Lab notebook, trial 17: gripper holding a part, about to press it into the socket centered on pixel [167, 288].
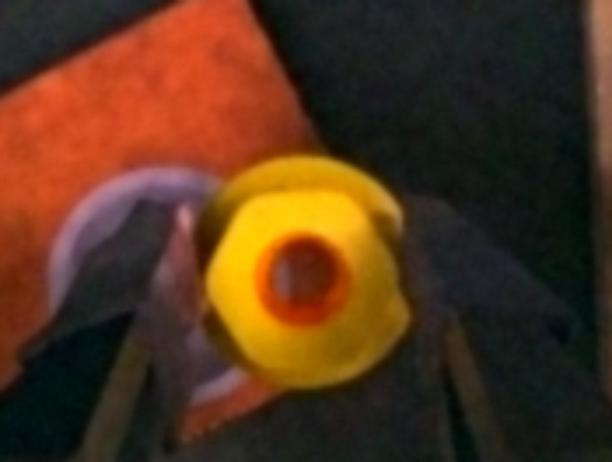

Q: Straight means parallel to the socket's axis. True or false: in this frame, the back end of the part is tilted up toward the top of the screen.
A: True
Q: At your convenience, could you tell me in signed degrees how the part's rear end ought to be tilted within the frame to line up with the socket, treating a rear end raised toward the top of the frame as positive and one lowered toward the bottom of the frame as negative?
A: -5°
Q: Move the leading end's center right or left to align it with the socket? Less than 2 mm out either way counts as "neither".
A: Left
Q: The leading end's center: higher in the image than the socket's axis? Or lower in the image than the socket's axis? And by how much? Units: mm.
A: Higher, 11 mm
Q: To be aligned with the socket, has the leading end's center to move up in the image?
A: No
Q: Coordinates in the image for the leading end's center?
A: (302, 270)
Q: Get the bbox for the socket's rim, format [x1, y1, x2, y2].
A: [65, 184, 271, 389]
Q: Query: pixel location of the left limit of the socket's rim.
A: (65, 286)
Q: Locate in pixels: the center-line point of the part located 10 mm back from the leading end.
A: (301, 277)
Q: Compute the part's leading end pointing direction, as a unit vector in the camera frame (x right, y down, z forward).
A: [0.10, -0.01, 1.00]
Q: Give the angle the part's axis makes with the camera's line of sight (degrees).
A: 6°
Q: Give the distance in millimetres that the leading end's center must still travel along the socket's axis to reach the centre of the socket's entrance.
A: Hard to tell from nearly end-on: roughly 32 to 56 mm. A side view would help.
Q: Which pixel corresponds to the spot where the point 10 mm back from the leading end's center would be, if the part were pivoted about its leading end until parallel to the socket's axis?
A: (302, 283)
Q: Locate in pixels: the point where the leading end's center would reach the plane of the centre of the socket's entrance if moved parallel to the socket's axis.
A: (301, 231)
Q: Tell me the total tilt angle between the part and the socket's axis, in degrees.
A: 5°
